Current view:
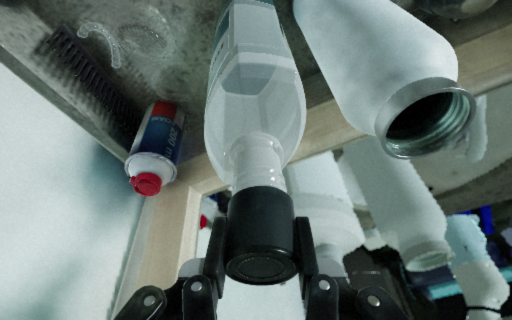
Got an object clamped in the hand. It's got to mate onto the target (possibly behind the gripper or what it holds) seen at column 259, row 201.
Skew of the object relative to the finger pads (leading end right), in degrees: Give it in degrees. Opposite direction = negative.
0
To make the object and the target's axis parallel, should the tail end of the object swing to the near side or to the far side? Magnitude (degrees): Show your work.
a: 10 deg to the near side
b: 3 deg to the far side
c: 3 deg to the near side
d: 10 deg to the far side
If it were straight, the object would be seen about 55° from end-on
It's seen about 52° from end-on
Its tail end leans 55 - 52 = 3° to the near side, so its leading end points to the far side
Final answer: b
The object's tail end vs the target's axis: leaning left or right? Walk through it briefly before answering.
Leading end at (261, 207)
30 mm back along its center line: (260, 251)
If it were straight, that would be at (265, 252)
The difference has a component of 4.3 px left
At about 1.81 px/mm, that's 4.3 / 1.81 = 2.4 mm
Its tail end leans asin(2.4 / 30) = 5° that way, so its leading end points right
Final answer: Left
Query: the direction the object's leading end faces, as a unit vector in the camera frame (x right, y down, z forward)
[0.02, -0.67, 0.74]
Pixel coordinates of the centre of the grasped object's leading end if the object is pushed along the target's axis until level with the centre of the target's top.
(260, 200)
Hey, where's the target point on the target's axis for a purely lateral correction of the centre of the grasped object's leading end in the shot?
(260, 207)
